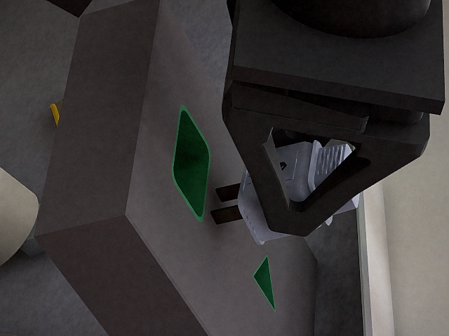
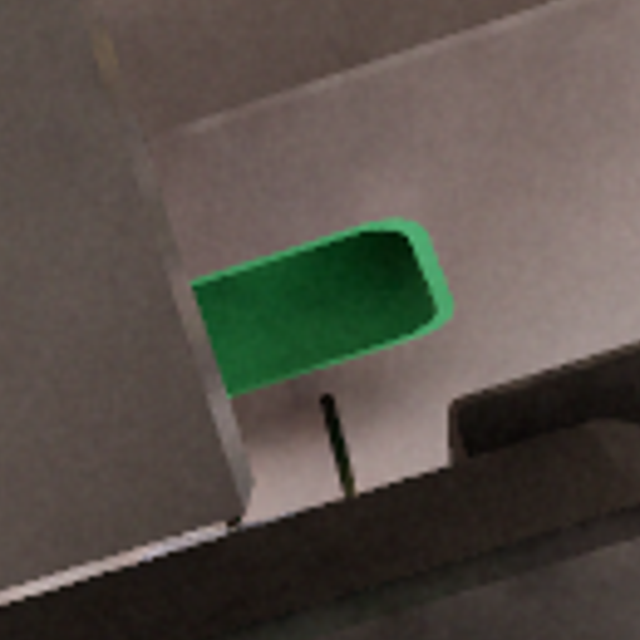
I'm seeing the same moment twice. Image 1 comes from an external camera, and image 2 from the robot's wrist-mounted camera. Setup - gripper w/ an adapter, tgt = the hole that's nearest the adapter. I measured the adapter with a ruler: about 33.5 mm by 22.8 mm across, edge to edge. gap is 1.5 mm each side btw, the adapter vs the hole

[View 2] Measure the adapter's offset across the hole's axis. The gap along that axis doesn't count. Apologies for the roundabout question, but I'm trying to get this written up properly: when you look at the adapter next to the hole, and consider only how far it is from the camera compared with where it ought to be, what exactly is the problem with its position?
It's too far from the camera

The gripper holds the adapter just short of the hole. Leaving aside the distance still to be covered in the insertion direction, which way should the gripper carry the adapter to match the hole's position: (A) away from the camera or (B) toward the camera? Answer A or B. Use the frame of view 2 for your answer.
B

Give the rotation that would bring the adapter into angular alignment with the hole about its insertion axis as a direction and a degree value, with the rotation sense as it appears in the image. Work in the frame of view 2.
anticlockwise 8 deg

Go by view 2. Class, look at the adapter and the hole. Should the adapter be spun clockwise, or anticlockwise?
anticlockwise
